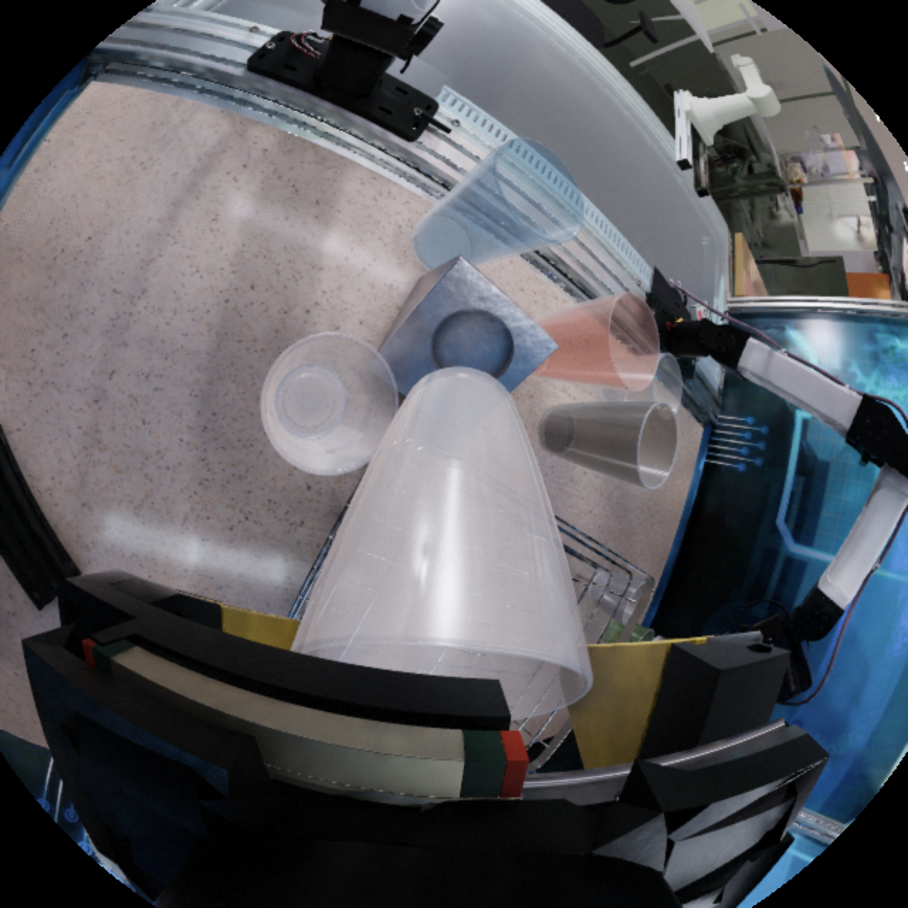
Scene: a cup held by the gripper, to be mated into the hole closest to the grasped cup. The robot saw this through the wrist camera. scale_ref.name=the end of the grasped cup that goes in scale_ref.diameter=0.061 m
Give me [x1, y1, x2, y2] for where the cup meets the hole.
[220, 270, 740, 790]
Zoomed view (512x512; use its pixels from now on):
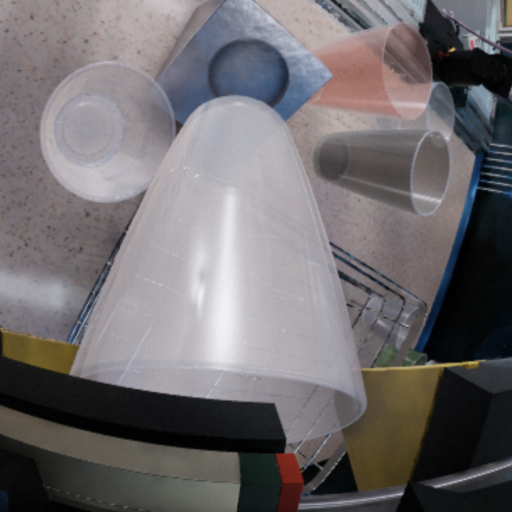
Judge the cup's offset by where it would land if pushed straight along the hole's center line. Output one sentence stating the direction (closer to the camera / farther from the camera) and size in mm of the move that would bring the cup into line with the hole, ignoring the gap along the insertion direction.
Move it 5.1 mm closer to the camera.
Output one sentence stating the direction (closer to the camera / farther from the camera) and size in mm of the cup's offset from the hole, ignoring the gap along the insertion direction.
The cup is 5.1 mm farther from the camera.
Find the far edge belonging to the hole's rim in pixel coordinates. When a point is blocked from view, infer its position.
(247, 115)
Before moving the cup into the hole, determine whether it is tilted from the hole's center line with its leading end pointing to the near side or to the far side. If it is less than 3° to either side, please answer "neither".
Near side
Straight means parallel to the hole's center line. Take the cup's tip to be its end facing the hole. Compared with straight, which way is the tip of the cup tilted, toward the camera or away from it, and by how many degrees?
Toward the camera, 4°
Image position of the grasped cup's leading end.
(235, 143)
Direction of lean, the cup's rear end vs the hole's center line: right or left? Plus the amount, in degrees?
1° left
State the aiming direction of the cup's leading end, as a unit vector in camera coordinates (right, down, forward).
[0.05, -0.62, 0.78]
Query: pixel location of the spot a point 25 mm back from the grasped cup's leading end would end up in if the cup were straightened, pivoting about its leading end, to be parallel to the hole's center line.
(234, 169)
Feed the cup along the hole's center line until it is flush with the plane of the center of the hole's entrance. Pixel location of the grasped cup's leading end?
(238, 84)
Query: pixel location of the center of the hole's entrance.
(247, 78)
